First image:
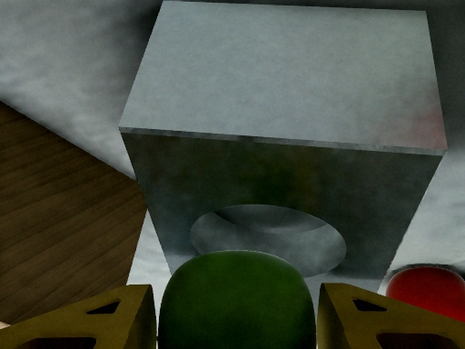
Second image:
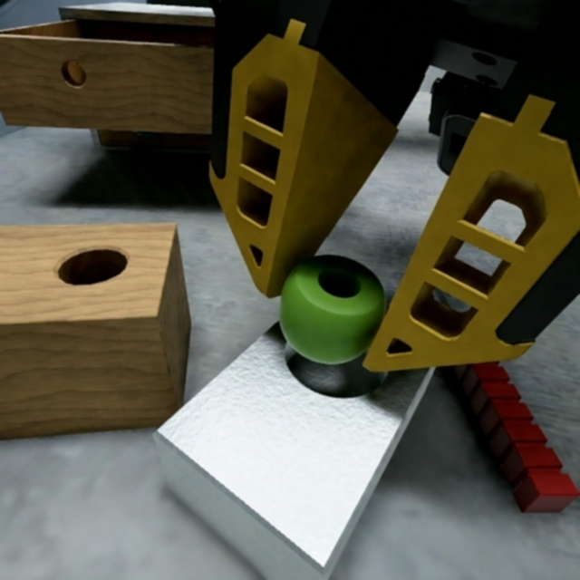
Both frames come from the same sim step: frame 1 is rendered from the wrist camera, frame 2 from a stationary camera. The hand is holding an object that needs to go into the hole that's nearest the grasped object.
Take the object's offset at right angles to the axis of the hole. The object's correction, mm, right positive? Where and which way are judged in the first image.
5 mm

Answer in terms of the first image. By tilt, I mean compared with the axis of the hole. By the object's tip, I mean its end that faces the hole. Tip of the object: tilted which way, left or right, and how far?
8° to the left

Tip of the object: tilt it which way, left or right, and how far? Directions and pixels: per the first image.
8° to the right

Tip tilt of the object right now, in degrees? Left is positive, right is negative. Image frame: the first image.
+8°

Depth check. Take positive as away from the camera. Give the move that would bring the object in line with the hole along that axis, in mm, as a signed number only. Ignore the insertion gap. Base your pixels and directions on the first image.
-1

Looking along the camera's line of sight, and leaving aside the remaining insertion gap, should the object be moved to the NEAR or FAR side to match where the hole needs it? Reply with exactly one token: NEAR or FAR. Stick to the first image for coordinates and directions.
NEAR

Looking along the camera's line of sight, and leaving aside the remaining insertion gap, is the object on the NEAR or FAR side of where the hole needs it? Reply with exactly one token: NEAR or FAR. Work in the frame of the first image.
FAR
